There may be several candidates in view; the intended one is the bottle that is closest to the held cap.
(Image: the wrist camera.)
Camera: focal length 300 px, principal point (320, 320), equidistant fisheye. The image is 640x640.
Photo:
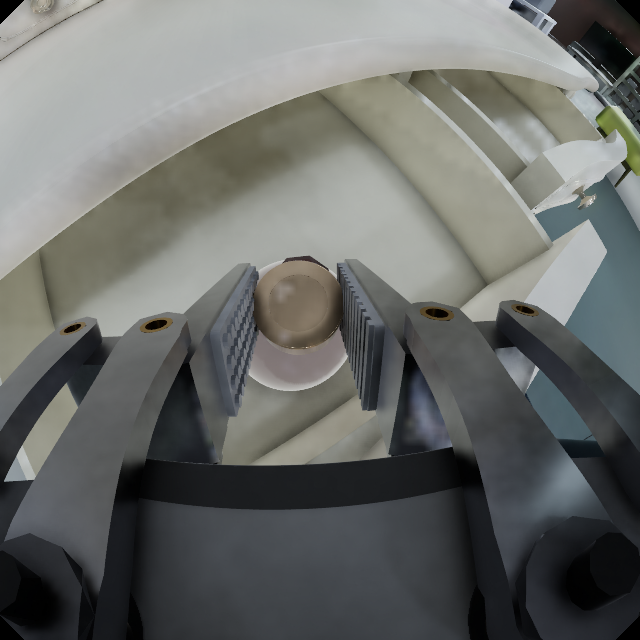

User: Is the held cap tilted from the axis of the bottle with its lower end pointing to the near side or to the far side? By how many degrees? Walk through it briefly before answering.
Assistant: Lower end at (299, 314)
10 mm back along its center line: (298, 306)
If it were straight, that would be at (301, 306)
The difference has a component of 0.6 px to the near side
At about 2.97 px/mm, that's 0.6 / 2.97 = 0.2 mm
Its top leans asin(0.2 / 10) = 1° that way, so its lower end points to the far side
Final answer: Far side, 1°

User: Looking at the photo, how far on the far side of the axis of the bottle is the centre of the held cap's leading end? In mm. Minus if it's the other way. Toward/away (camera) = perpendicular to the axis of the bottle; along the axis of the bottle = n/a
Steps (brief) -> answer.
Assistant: Lower end at (299, 314), bottle at (302, 282)
Gap along the axis ≈ 4.4 mm
Pushed straight on, it lands at (298, 317)
Its miss has a component of 34.6 px to the near side
Scale that way ≈ 2.53 px/mm
Offset = 34.6 / 2.53 = 13.7 mm
Final answer: -13.7

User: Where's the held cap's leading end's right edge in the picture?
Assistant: (339, 323)

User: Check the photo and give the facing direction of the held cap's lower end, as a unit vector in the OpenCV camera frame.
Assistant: [-0.04, 0.23, 0.97]
